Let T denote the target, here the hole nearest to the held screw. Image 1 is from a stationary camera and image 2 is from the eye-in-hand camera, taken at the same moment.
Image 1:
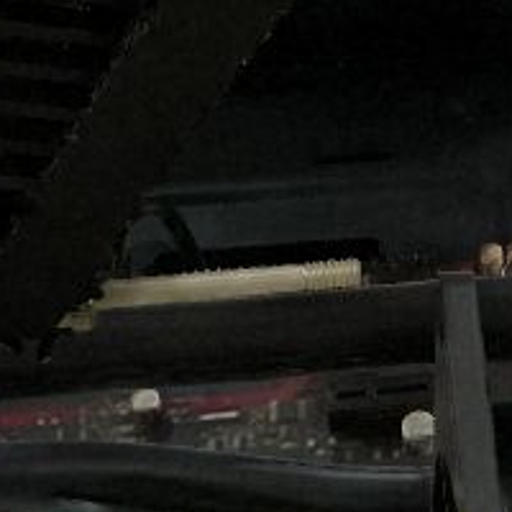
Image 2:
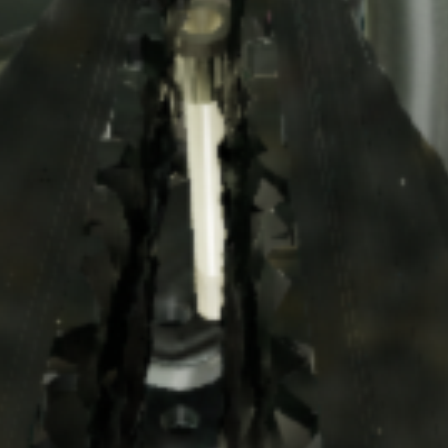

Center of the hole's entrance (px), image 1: (441, 337)
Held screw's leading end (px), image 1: (360, 272)
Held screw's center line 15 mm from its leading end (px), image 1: (230, 283)
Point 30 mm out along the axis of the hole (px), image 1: (181, 361)
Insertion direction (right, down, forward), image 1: [0.98, -0.07, 0.20]
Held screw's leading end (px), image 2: (215, 309)
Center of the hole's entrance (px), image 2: (170, 312)
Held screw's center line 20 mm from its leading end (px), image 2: (207, 164)
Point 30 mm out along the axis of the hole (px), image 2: (154, 103)
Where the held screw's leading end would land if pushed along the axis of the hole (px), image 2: (218, 363)
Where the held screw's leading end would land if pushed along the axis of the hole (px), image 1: (436, 265)

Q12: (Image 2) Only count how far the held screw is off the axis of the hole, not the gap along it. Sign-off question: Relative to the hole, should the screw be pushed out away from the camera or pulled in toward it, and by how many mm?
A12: Out away from the camera, 7.3 mm

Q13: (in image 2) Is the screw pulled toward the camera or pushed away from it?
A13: pulled
